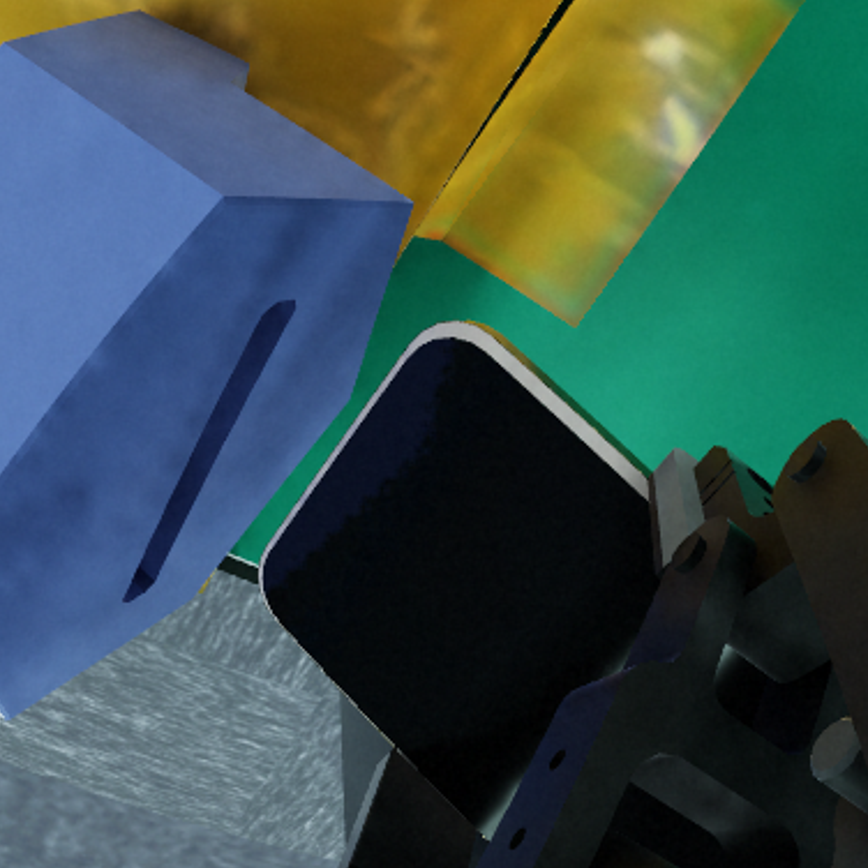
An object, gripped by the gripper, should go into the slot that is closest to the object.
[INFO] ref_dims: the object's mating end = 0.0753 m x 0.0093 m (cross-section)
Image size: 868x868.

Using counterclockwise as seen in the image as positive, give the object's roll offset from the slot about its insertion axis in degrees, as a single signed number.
-2

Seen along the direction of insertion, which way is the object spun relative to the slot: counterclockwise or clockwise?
It's spun clockwise.

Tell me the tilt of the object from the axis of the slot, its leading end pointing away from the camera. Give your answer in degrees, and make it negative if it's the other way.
5

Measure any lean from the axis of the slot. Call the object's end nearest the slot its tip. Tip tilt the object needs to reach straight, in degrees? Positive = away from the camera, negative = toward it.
-5°

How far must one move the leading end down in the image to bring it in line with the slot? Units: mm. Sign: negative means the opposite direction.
19.8

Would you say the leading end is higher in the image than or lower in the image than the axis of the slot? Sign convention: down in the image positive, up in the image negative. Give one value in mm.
-19.8

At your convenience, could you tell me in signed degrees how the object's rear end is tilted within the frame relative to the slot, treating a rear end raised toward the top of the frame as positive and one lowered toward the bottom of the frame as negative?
-7°

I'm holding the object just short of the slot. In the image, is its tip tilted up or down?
Up
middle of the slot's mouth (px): (199, 465)
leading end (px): (339, 448)
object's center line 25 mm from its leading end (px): (429, 540)
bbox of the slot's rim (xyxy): [119, 298, 301, 608]
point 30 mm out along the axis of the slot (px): (314, 561)
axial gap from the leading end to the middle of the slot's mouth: 20.2 mm
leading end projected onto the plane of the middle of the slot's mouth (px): (261, 387)
